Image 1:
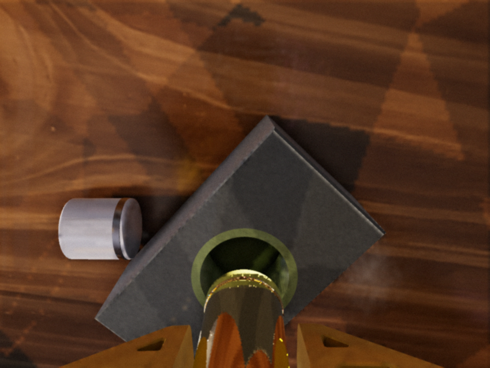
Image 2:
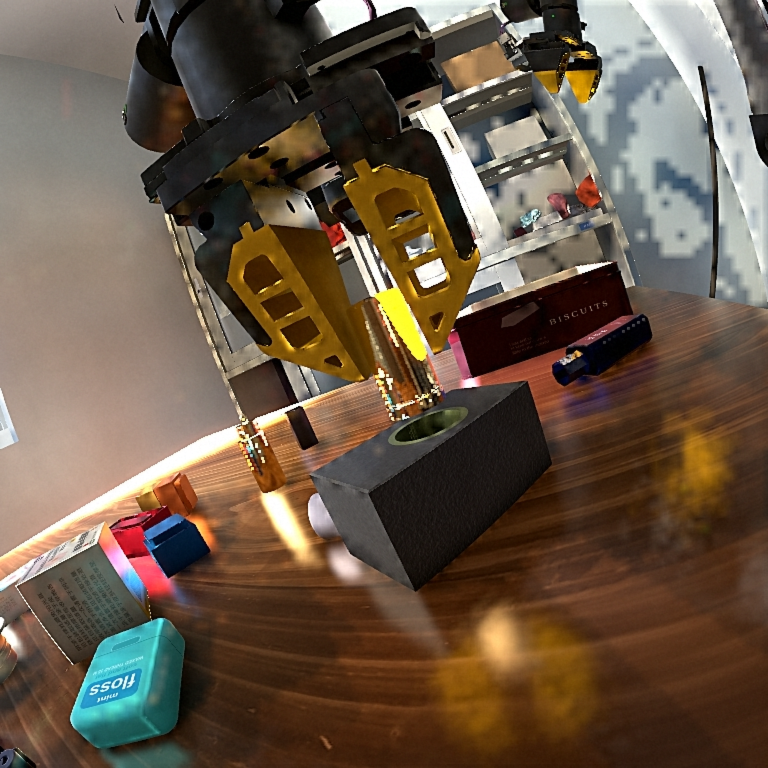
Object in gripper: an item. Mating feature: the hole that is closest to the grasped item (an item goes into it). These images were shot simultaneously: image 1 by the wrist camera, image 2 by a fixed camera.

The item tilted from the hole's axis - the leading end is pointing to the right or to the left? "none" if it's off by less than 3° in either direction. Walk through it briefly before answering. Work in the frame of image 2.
Leading end at [418, 407]
30 mm back along its center line: [385, 328]
If it were straight, that would be at [386, 328]
The difference has a component of 1.2 px to the left
At about 2.9 px/mm, that's 1.2 / 2.9 = 0.4 mm
Its tail end leans asin(0.4 / 30) = 1° that way, so its leading end points to the right
So: none
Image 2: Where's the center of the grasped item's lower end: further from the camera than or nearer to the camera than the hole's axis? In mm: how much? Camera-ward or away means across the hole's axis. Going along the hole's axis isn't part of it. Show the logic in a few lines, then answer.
Image 2: leading end at [418, 407], hole at [427, 425]
Image 1: leading end at [244, 304], hole at [244, 278]
Let g be the gap along the axis, d the offset away from image 2's camera, and s the offset to the right in image 2
s ≈ -0.8 mm
In image 2 it looks 7.0 mm out along the axis: 0.96 g + 0.27 d = 7.0
In image 1 it looks 7.1 mm out along the axis: 0.48 g - 0.86 d - 0.18 s = 7.1
Solving: g = 8.3 mm, d = -3.5 mm
So: Nearer, 3.5 mm
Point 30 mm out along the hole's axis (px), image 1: [244, 345]
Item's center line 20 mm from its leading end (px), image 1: [242, 353]
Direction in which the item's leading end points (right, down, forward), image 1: [0.01, -0.25, 0.97]
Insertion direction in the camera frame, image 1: [0.00, -0.26, 0.97]
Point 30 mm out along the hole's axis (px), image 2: [397, 348]
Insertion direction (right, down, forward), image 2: [0.38, 0.92, 0.14]
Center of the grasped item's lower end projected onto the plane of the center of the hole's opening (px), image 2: [426, 428]
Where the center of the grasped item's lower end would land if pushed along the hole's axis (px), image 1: [244, 288]
